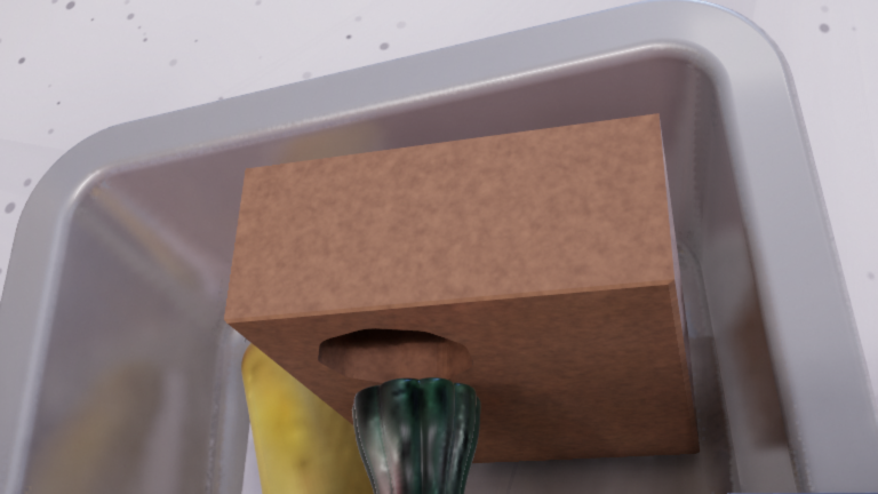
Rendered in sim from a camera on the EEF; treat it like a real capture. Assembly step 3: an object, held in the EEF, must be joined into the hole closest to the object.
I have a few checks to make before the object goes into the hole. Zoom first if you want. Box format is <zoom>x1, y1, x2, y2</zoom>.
<zoom>220, 114, 600, 494</zoom>
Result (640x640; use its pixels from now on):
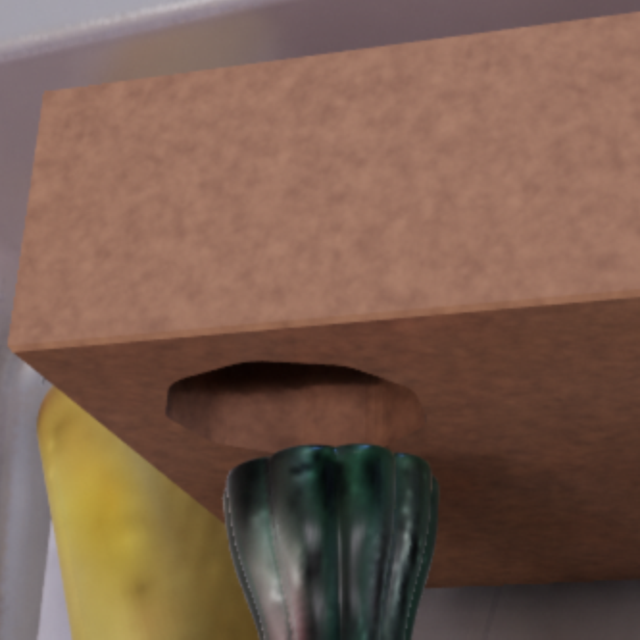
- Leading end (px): (332, 471)
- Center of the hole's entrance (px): (295, 411)
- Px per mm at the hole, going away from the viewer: 3.2
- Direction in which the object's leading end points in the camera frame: [0.02, -0.89, 0.46]
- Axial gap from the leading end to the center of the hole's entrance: 7.5 mm
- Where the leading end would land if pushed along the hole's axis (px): (335, 405)
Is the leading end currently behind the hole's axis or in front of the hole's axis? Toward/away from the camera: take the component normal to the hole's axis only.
In front
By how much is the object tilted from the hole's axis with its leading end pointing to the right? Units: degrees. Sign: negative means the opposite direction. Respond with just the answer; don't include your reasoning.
-1
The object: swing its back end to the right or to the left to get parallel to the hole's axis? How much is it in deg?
1 degree left
